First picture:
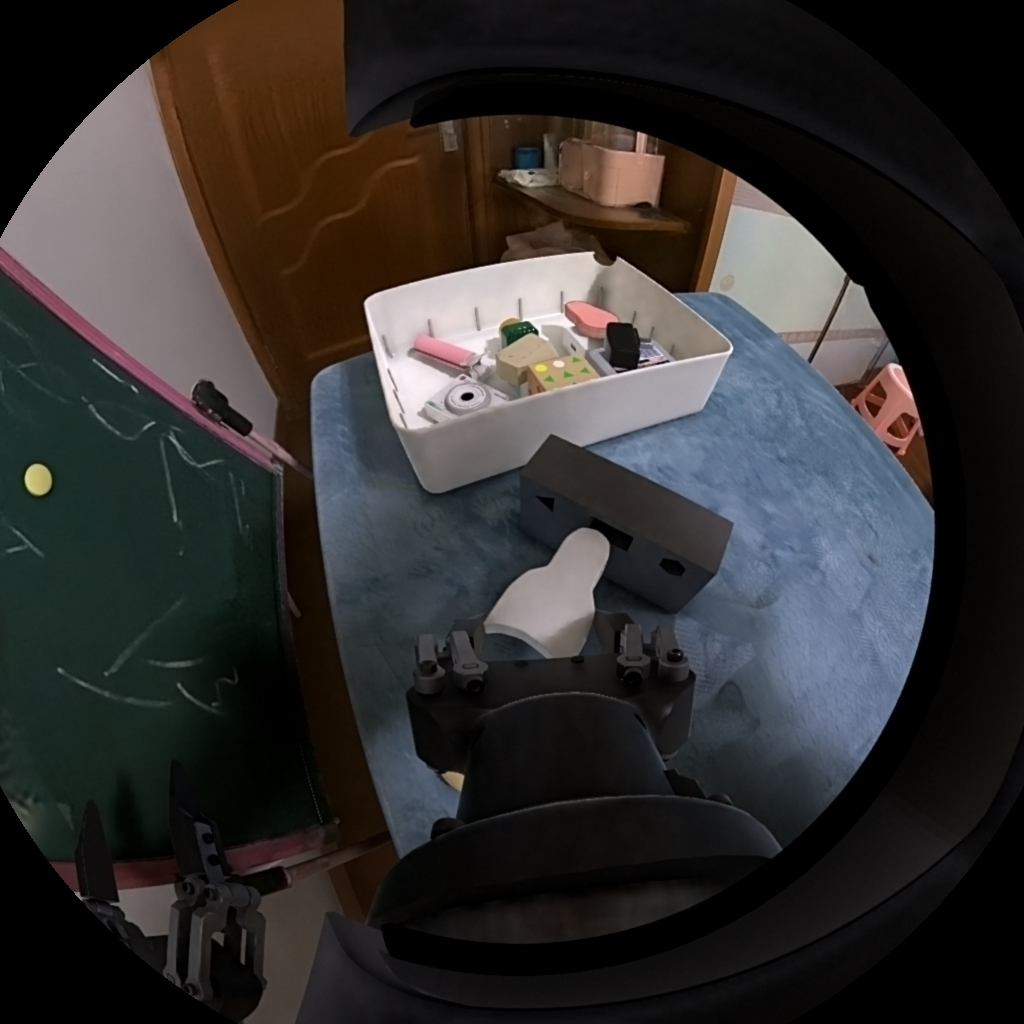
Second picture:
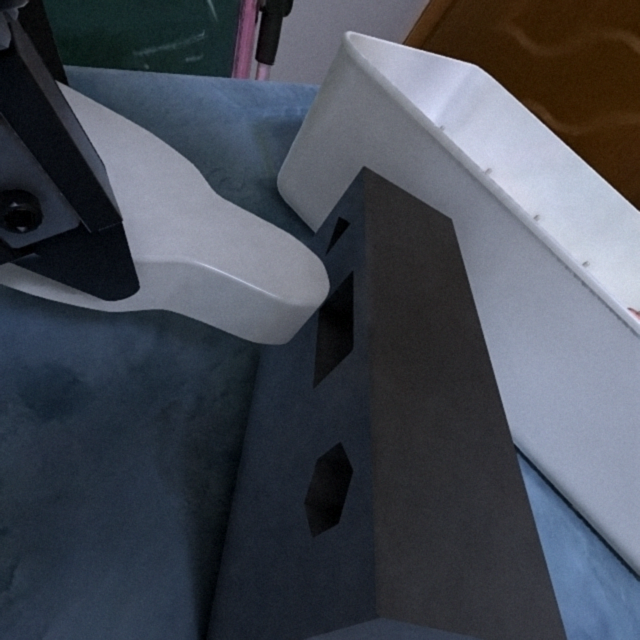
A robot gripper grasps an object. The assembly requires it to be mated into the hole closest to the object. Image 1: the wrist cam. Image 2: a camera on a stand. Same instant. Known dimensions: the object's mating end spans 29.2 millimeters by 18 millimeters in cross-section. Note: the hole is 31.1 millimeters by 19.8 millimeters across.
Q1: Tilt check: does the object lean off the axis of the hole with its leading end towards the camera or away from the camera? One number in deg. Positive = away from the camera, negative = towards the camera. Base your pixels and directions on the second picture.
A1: 0
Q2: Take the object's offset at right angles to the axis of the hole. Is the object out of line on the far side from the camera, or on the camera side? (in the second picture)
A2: On the far side from the camera, 6 mm.
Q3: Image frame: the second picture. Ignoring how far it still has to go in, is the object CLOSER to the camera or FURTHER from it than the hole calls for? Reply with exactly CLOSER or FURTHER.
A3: FURTHER
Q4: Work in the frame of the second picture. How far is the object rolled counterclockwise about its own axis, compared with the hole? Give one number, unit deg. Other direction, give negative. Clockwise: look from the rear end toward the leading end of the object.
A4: 1
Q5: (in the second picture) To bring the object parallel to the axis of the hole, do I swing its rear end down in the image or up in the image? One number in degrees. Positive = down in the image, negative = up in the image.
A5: 1
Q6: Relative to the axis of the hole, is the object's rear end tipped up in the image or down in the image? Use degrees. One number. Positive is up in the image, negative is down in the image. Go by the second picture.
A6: 1
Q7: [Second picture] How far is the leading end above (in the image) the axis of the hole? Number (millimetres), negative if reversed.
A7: 3
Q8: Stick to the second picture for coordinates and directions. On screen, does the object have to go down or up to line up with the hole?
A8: Down
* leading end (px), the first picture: (595, 537)
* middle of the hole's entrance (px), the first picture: (609, 534)
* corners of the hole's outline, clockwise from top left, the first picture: (590, 515), (634, 537), (627, 552), (586, 530)
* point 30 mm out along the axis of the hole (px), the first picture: (587, 570)
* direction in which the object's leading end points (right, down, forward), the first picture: [0.55, -0.70, 0.45]
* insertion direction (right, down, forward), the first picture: [0.55, -0.72, 0.43]
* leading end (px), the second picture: (314, 306)
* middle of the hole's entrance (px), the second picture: (333, 327)
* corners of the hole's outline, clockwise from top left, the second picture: (353, 269), (353, 349), (312, 389), (319, 309)
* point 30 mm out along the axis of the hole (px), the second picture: (235, 282)
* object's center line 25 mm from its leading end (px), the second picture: (235, 267)
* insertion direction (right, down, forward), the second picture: [0.86, 0.39, 0.33]
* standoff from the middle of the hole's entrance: 6 mm
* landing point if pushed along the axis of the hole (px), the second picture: (331, 314)
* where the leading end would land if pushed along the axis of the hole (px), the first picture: (599, 530)
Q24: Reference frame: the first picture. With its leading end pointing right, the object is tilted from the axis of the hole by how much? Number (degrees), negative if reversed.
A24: 1
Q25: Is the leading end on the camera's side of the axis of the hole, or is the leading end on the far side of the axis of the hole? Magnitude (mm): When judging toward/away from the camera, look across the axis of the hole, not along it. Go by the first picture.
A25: far side, 2 mm
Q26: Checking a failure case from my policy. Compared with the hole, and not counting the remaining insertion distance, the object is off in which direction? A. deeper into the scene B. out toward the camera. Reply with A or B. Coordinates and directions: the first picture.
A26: A
